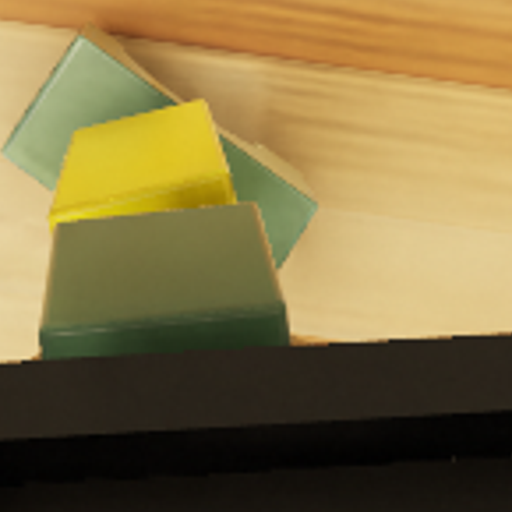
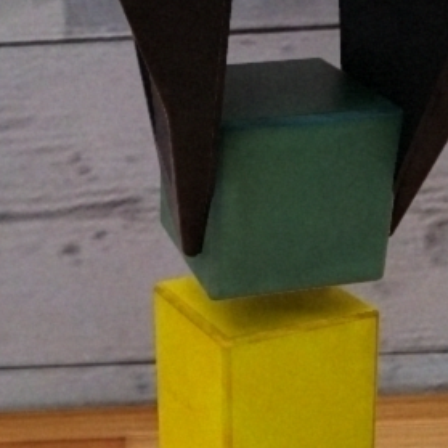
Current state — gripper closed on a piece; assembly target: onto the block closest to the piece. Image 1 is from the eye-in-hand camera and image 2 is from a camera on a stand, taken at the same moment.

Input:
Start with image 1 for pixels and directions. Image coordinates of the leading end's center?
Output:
[164, 310]
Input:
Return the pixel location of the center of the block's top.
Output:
[158, 288]
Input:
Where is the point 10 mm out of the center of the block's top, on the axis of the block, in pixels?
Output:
[159, 314]
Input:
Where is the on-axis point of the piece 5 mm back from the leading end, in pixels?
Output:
[166, 329]
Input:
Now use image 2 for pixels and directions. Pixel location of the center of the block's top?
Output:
[260, 294]
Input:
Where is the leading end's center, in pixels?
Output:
[264, 251]
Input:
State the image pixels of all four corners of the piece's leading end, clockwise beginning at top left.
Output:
[158, 224], [310, 208], [386, 282], [209, 305]
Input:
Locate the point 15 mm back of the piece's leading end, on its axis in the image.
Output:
[270, 169]
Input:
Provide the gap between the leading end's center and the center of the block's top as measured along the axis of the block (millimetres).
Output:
7.7
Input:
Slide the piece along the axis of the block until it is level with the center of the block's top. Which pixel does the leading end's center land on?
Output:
[265, 294]
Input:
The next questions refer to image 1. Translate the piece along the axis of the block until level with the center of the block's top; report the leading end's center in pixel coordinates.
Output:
[163, 290]
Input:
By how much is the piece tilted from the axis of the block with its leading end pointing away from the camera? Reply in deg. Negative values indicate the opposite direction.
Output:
-8
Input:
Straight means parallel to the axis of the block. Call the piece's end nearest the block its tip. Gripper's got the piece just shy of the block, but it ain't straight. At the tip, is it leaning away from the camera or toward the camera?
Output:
Toward
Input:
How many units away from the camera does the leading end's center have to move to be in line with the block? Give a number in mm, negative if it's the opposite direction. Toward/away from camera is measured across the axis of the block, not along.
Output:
-0.3
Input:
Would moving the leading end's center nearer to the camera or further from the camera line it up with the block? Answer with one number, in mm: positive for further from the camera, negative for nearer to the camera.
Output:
-0.3
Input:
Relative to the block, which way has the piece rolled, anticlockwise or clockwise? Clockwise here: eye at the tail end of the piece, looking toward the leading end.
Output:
Clockwise
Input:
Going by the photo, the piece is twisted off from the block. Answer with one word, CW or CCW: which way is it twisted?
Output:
CW
